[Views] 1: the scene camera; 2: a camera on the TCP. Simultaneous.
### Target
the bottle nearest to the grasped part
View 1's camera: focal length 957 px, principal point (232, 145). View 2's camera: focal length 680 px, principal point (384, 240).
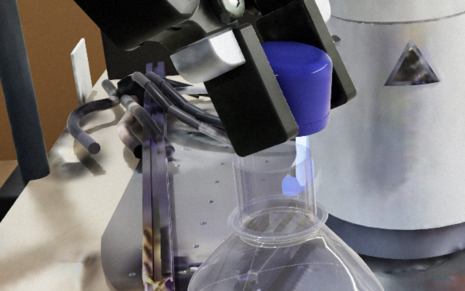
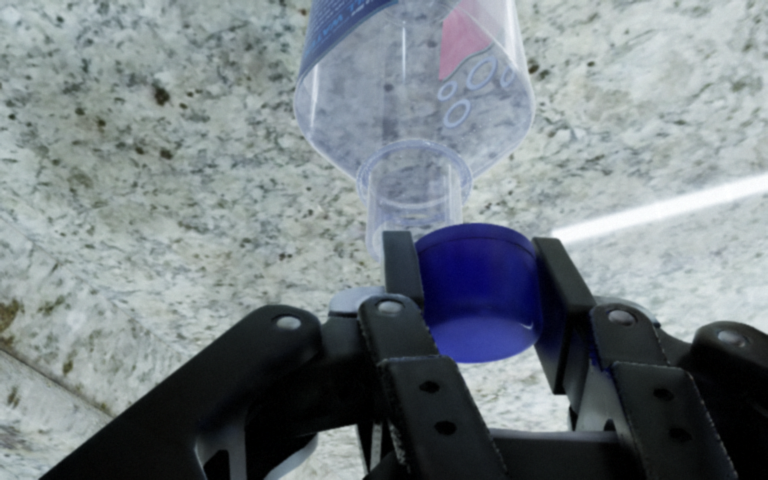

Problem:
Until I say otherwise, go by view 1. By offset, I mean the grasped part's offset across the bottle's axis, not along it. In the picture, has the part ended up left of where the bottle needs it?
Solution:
No

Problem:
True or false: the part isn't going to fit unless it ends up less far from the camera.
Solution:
True

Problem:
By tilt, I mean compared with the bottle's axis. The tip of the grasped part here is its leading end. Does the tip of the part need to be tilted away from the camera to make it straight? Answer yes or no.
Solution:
no

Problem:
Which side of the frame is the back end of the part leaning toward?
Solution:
Right

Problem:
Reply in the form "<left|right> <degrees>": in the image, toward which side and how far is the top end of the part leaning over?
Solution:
right 7
